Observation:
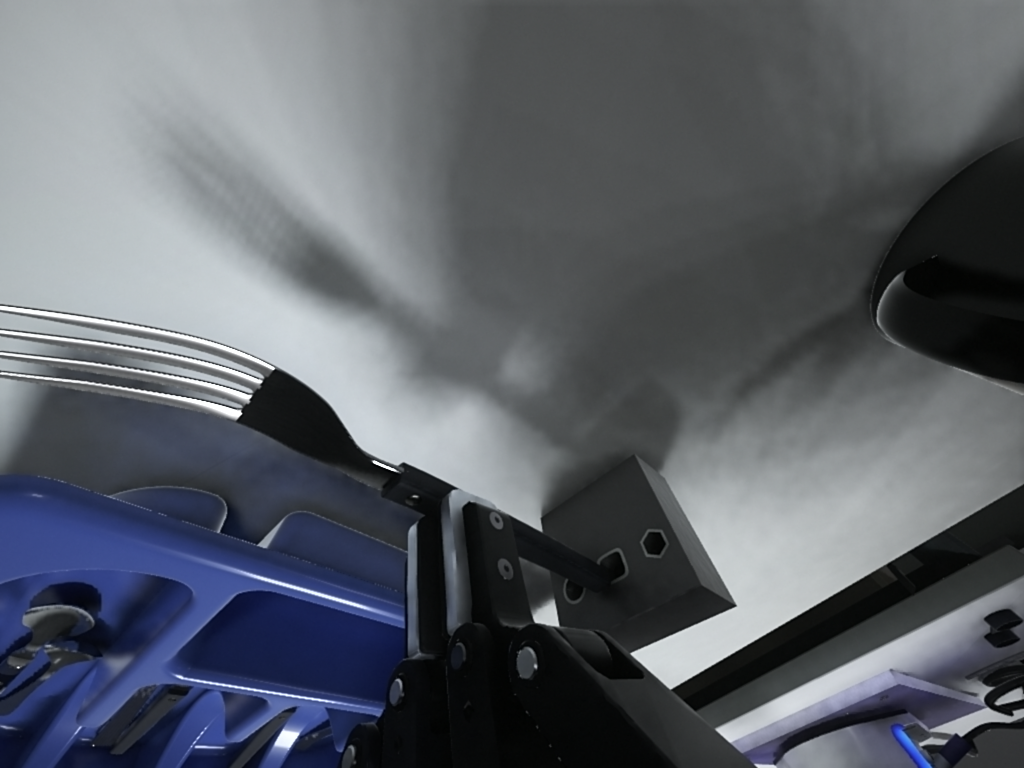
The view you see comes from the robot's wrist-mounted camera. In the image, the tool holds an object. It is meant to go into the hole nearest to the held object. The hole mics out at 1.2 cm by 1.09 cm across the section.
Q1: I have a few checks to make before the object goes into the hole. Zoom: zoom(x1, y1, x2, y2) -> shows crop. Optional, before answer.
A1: zoom(530, 520, 650, 640)
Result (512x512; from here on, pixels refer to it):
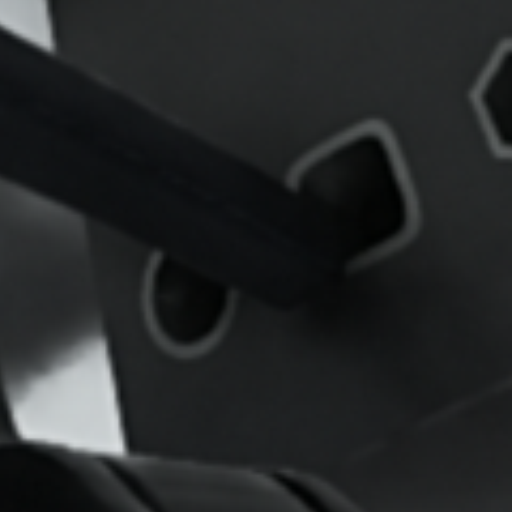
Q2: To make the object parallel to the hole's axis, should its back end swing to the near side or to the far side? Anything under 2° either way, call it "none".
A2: none
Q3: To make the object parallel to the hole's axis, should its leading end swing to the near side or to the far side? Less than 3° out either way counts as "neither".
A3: neither
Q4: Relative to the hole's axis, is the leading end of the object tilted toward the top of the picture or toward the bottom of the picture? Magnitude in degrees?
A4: 0°
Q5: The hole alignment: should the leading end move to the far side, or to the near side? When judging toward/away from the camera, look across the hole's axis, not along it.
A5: near side
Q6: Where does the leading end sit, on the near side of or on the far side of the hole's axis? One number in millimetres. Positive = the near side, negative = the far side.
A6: -2.2
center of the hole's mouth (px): (350, 198)
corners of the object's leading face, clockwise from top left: (257, 237), (329, 198), (355, 281), (279, 320)
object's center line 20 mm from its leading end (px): (186, 203)
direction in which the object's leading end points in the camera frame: [0.71, 0.54, 0.46]
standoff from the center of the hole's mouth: 1.1 mm
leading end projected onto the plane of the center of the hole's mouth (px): (311, 261)
